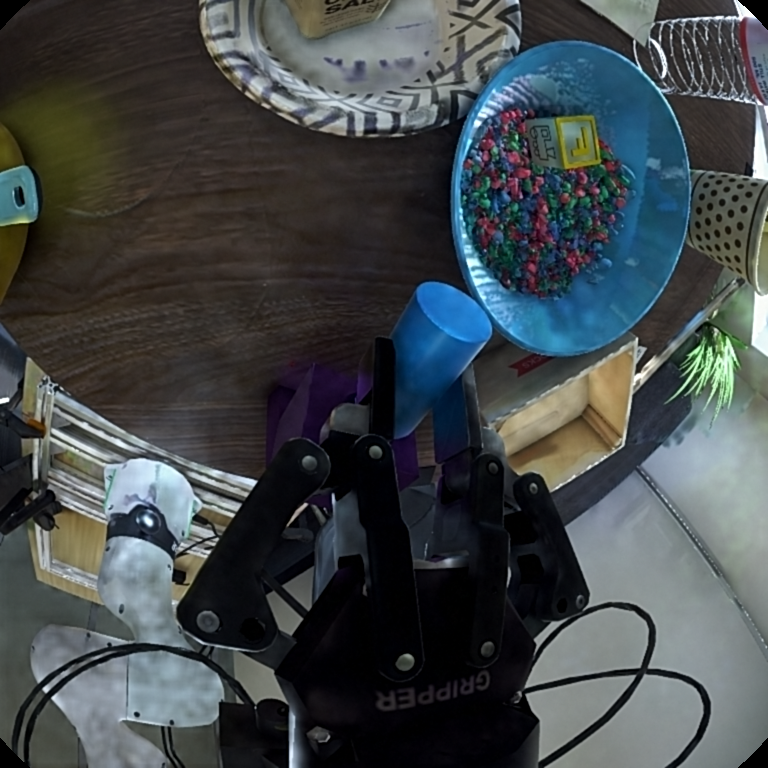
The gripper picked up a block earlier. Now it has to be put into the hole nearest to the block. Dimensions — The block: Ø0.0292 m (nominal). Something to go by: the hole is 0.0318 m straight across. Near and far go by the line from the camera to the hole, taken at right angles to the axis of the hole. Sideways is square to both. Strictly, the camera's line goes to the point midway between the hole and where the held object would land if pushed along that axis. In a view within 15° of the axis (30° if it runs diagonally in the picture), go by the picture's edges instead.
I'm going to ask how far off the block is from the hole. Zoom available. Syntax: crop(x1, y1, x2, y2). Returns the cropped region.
crop(290, 240, 570, 520)
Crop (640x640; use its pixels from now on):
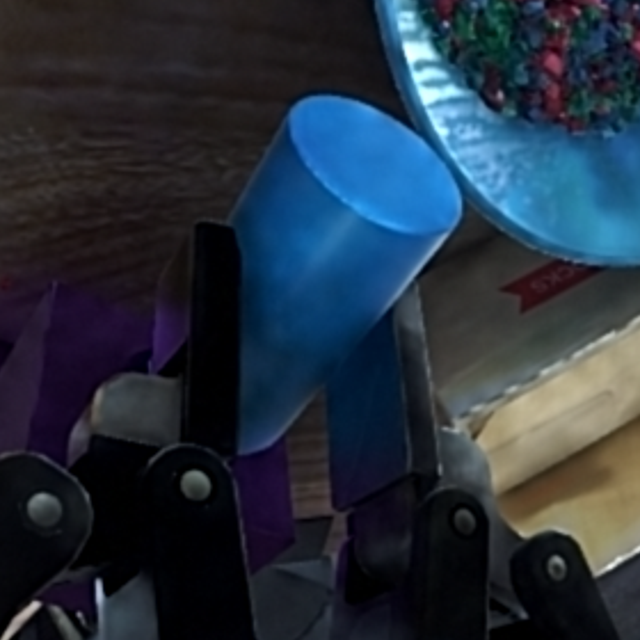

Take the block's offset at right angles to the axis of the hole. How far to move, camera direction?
6.4 mm away from the camera.

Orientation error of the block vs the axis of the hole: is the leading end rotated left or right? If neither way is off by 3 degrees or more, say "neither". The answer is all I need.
Right

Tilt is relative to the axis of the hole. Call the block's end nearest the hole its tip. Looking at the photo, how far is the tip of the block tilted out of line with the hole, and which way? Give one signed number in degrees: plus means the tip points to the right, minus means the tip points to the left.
5°

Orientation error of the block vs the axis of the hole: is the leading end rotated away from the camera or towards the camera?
Away
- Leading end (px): (219, 389)
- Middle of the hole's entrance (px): (183, 409)
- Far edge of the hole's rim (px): (215, 374)
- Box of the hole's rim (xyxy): [114, 349, 246, 475]
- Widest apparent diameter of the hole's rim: 152 px
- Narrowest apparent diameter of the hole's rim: 101 px
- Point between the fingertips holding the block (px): (288, 274)
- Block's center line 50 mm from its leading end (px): (347, 205)
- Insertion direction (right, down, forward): [-0.52, 0.62, 0.59]
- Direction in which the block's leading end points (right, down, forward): [-0.38, 0.60, 0.70]
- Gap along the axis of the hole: 15.8 mm
